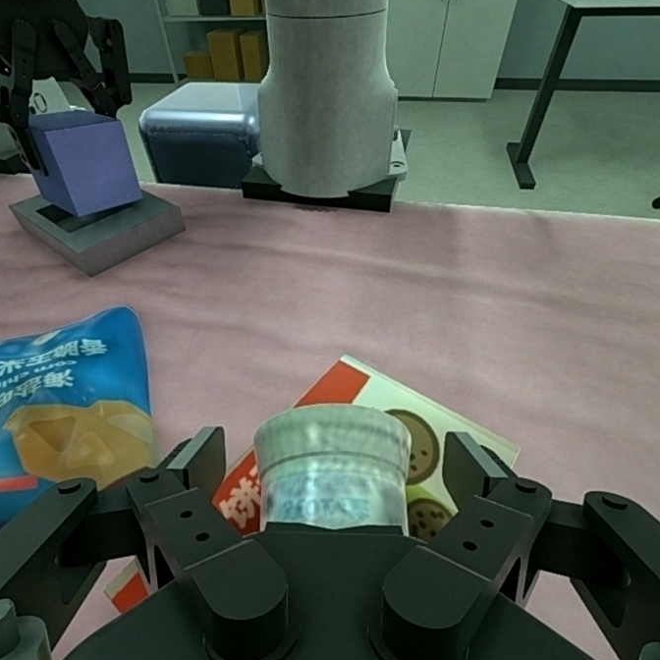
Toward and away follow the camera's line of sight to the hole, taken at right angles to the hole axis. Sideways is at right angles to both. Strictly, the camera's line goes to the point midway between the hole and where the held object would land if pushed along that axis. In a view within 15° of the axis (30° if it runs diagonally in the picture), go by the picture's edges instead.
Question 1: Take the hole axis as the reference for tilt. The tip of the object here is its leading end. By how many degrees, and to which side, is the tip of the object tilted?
6° to the left

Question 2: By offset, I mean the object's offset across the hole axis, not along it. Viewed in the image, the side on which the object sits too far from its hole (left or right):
Right

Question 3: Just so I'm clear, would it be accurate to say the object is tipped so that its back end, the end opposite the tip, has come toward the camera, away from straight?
No

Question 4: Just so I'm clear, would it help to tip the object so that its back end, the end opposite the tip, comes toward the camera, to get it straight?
Yes

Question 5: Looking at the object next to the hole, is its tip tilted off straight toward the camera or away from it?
Its tip is tilted off toward the camera.
